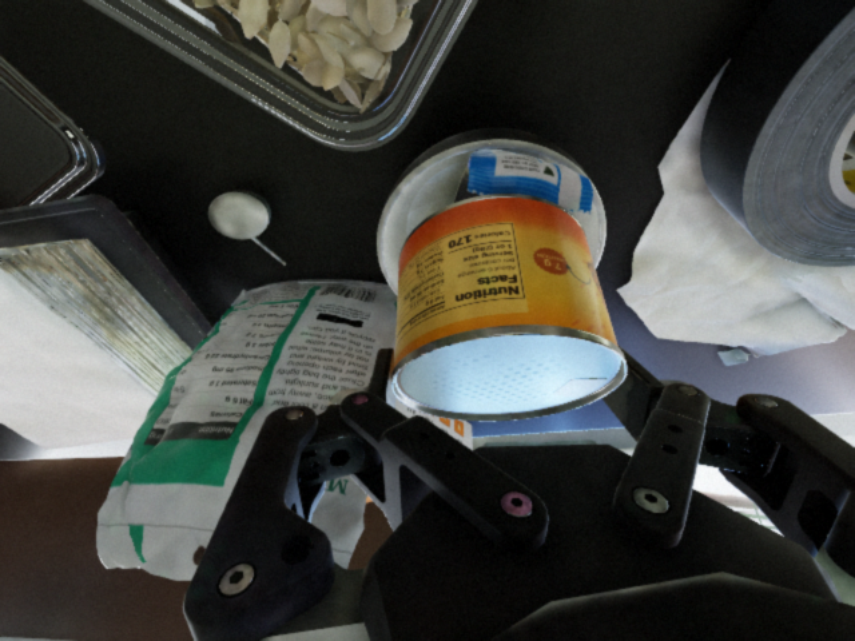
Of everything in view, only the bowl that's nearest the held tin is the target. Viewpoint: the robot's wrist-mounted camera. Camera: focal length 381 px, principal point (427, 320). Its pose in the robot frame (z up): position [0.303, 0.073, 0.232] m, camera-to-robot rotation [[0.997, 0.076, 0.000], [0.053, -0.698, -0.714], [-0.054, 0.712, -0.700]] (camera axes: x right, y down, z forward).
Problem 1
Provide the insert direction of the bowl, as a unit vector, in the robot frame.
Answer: [0.00, 0.00, -1.00]
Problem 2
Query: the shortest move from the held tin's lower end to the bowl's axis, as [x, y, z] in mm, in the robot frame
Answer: [1.9, -10.6, 0.0]
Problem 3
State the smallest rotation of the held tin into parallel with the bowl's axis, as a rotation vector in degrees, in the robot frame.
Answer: [-13, -4, 0]
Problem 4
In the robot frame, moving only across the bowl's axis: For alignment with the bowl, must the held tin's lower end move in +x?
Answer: Yes
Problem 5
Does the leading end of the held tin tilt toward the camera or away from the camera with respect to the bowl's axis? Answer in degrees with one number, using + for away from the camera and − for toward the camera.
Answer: -14
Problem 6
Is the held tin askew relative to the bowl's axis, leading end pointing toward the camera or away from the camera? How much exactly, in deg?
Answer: Toward, 14 degrees
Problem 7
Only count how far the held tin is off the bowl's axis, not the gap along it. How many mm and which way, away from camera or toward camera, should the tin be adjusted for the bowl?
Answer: 11 mm away from the camera.
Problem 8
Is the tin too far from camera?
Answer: No
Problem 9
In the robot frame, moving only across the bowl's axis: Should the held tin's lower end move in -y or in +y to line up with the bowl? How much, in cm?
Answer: -y, 1.1 cm
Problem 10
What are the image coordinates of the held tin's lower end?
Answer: (490, 266)
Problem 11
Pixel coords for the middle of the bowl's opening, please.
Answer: (487, 256)
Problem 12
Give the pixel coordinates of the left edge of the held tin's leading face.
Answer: (401, 277)
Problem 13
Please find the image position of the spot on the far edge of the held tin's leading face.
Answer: (494, 313)
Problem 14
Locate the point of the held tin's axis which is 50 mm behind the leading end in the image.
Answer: (501, 366)
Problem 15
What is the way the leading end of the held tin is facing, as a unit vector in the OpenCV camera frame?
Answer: [0.00, -0.86, 0.52]
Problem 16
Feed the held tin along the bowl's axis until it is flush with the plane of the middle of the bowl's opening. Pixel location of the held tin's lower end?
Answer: (487, 238)
